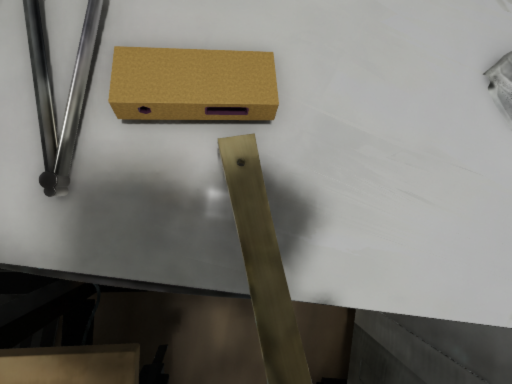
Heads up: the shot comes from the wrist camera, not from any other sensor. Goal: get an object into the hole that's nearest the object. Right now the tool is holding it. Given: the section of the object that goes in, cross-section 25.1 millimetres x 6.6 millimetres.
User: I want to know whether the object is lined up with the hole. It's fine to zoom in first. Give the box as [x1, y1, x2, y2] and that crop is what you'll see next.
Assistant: [110, 60, 340, 290]
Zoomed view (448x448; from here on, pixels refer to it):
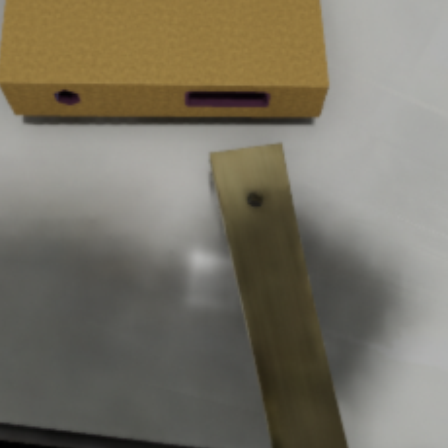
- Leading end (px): (245, 150)
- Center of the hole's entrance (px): (227, 99)
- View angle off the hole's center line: 55°
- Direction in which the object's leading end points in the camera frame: [-0.21, -0.90, 0.39]
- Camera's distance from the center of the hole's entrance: 21.5 cm
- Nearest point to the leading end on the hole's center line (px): (229, 147)
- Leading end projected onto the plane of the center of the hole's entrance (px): (243, 103)

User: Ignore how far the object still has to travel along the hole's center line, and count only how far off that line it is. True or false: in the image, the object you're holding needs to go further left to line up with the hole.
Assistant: True

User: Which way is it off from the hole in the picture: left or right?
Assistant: Right

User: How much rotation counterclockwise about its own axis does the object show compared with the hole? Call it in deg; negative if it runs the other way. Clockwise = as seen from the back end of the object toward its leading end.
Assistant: -1

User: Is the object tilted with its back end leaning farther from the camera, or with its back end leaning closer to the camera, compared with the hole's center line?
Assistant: Closer

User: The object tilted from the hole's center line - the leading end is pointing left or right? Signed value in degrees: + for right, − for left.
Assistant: -8

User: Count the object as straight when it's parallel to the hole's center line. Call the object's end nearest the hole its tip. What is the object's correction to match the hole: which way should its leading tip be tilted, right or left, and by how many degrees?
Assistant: Right, 8 degrees

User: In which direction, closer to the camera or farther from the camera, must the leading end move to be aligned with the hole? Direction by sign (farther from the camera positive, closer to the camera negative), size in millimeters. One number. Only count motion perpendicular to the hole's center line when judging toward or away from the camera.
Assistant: -2.6

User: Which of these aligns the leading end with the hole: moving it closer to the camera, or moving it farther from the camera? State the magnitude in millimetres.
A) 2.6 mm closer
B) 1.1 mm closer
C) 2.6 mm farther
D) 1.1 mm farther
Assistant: A
